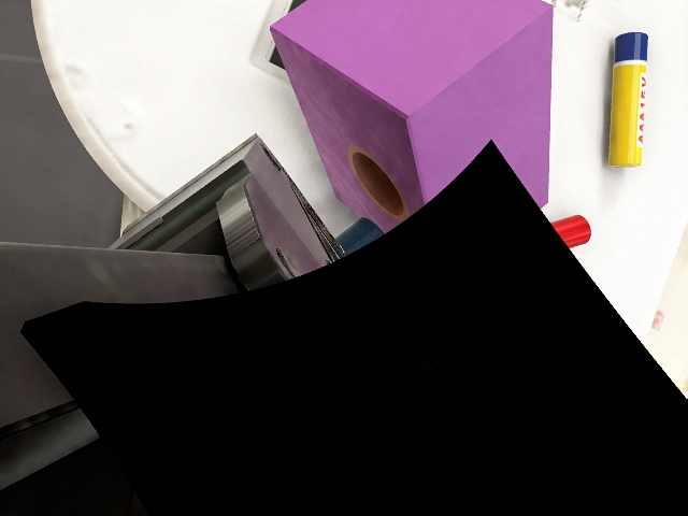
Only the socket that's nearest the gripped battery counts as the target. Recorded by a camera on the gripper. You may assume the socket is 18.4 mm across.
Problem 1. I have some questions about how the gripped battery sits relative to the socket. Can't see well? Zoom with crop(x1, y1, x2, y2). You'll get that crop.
crop(270, 70, 510, 310)
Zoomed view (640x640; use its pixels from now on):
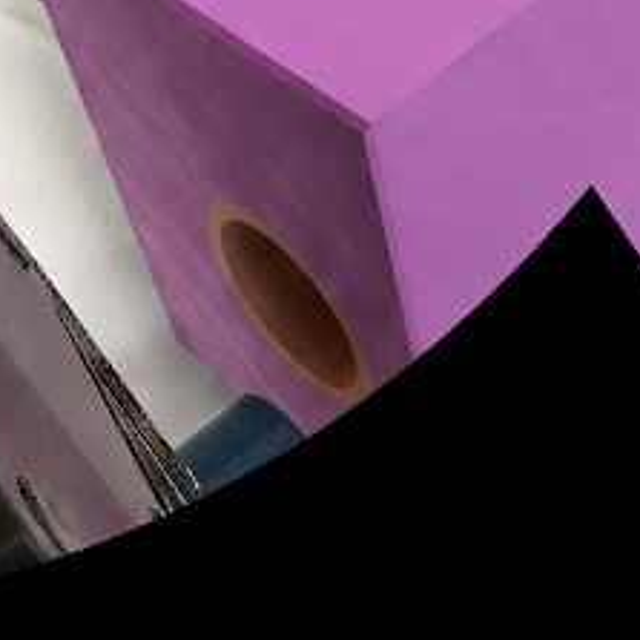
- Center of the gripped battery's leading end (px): (293, 448)
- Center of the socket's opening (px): (287, 305)
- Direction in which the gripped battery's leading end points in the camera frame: [0.77, -0.60, 0.20]
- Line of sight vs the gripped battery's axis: 75°
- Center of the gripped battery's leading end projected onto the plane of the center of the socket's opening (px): (341, 410)
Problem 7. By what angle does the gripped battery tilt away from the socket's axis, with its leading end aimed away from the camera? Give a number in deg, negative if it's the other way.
0
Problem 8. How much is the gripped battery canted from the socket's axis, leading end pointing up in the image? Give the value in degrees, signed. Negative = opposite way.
-1
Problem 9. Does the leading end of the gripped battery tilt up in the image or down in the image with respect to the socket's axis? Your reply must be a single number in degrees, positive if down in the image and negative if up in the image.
1
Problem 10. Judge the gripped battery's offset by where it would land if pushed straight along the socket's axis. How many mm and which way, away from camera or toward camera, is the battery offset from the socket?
6.9 mm away from the camera.
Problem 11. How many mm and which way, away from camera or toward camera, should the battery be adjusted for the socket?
6.9 mm toward the camera.
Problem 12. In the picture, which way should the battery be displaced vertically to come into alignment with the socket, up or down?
Up
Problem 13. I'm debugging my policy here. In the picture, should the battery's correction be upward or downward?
Upward
